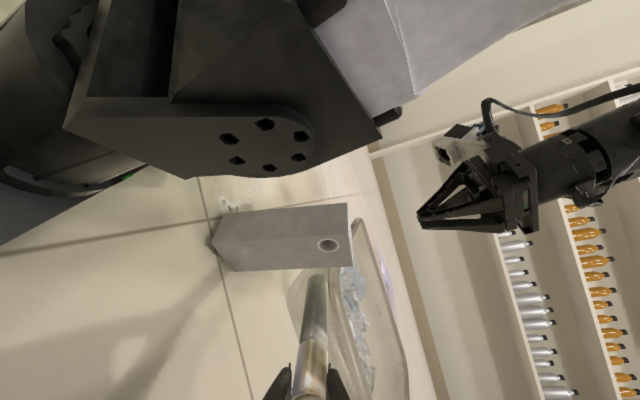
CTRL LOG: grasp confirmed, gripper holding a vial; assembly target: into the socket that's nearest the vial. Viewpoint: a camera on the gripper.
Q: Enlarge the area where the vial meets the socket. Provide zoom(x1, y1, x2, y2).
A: zoom(260, 180, 460, 380)
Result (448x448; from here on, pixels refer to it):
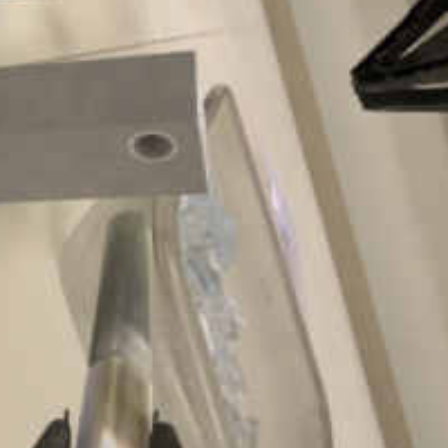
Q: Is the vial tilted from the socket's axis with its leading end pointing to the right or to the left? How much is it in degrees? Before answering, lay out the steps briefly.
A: Leading end at [129, 228]
50 mm back along its center line: [119, 360]
If it were straight, that would be at [117, 410]
The difference has a component of 0.9 px to the right
At about 4.1 px/mm, that's 0.9 / 4.1 = 0.2 mm
Its back end leans asin(0.2 / 50) = 0° that way
Answer: 0 degrees
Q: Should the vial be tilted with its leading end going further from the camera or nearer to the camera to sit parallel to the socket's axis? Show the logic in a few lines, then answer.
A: If it were straight, the vial would be seen about 62° from end-on
It's seen about 36° from end-on
Its back end leans 62 - 36 = 26° nearer to the camera, so its leading end points further from the camera
Answer: nearer
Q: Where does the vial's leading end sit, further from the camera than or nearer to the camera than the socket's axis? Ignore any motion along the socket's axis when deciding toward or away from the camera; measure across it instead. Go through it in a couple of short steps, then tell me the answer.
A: Leading end at [129, 228], socket at [153, 146]
Gap along the axis ≈ 35.5 mm
Pushed straight in, it lands at [135, 138]
Its miss has a component of 7.3 px nearer to the camera
Scale that way ≈ 1.64 px/mm
Offset = 7.3 / 1.64 = 4.5 mm
Answer: nearer
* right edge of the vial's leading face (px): [152, 230]
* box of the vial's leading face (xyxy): [107, 209, 151, 247]
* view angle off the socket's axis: 54 degrees
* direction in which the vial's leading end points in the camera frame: [0.04, -0.30, 0.95]
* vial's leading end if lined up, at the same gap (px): [149, 236]
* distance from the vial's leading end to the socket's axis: 8.0 mm
